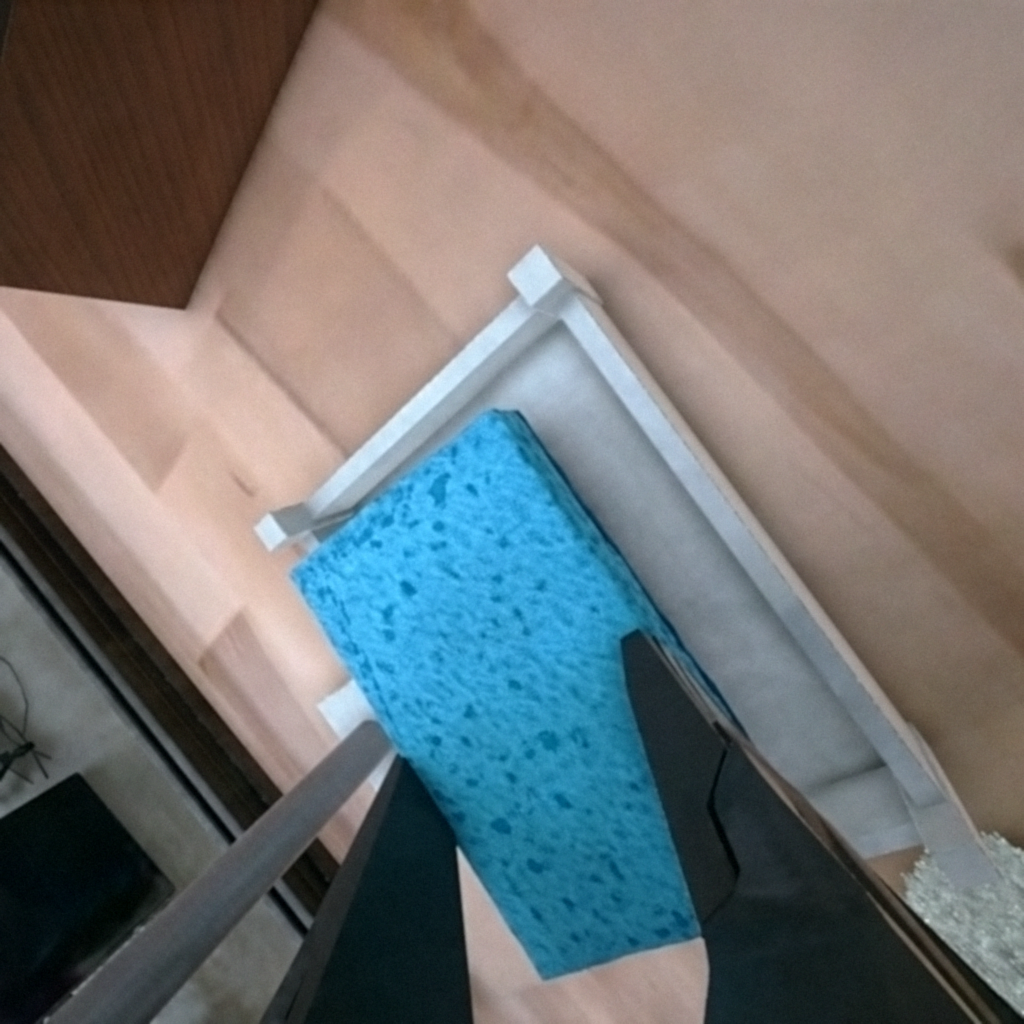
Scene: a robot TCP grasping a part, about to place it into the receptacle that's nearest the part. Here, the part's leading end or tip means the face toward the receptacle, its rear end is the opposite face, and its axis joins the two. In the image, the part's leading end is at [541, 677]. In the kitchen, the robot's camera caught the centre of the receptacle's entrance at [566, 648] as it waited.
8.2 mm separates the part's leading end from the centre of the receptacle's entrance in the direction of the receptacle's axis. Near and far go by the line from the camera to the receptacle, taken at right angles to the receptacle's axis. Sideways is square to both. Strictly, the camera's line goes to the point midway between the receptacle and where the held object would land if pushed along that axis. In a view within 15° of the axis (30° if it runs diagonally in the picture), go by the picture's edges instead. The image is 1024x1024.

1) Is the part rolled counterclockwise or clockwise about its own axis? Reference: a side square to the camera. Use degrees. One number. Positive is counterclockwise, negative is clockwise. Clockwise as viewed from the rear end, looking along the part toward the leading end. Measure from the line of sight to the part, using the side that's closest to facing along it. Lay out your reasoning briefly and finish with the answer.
Across its leading end, its midline runs from [415, 486] to [678, 885]
Square to the camera, that would run from [369, 543] to [750, 841]
So it's rolled about 22° clockwise
So: -22

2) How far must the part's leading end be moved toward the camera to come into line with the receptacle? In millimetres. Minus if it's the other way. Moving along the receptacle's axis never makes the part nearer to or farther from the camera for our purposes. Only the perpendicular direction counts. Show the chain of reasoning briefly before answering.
Leading end at [541, 677], receptacle at [566, 648]
Gap along the axis ≈ 8.2 mm
Pushed straight in, it lands at [552, 660]
Its miss has a component of 18.1 px away from the camera
Scale that way ≈ 3.67 px/mm
Offset = 18.1 / 3.67 = 4.9 mm
So: 4.9

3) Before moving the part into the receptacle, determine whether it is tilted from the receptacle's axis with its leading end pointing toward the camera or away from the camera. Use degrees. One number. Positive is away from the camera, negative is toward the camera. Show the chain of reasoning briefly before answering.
Leading end at [541, 677]
10 mm back along its center line: [526, 698]
If it were straight, that would be at [526, 702]
The difference has a component of 3.3 px toward the camera
At about 4.0 px/mm, that's 3.3 / 4.0 = 0.8 mm
Its rear end leans asin(0.8 / 10) = 5° that way, so its leading end points away from the camera
So: 5
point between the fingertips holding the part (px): [533, 695]
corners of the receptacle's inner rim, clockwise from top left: [304, 524], [548, 296], [929, 818], [579, 915]
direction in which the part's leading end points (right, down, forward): [0.35, -0.14, 0.93]
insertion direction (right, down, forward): [0.36, -0.23, 0.91]
